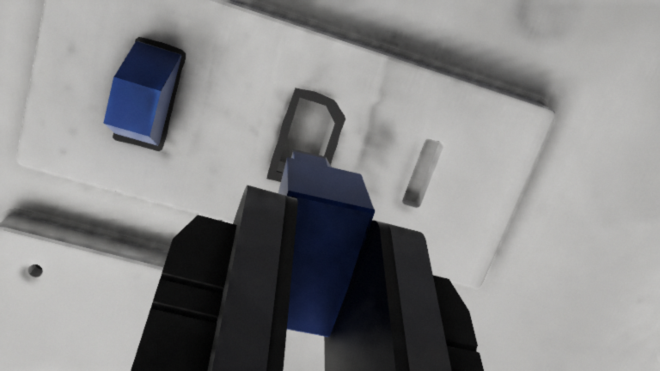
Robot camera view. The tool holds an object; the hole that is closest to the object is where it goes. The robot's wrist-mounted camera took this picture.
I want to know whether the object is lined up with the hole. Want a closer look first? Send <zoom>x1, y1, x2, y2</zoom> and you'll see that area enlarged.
<zoom>130, 20, 420, 310</zoom>
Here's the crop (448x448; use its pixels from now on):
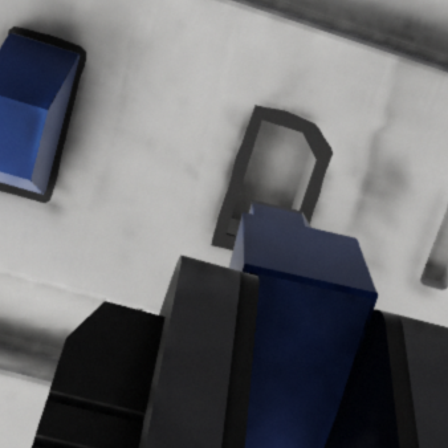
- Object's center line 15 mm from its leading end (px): (277, 335)
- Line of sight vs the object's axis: 22°
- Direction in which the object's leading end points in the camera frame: [-0.07, -0.35, 0.93]
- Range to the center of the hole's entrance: 14.1 cm
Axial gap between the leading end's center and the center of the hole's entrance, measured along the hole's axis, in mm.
Unclear when looking along the axis: roughly 24 to 39 mm. A look from the side would help.
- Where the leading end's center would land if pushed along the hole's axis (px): (262, 200)
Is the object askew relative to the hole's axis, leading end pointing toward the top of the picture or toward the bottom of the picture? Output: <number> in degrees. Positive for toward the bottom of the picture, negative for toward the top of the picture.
-2
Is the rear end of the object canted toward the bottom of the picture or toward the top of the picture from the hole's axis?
Down
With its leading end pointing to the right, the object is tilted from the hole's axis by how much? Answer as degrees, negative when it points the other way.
0
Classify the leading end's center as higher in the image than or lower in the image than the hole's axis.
Lower
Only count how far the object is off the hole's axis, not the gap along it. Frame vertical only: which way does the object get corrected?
Toward the top
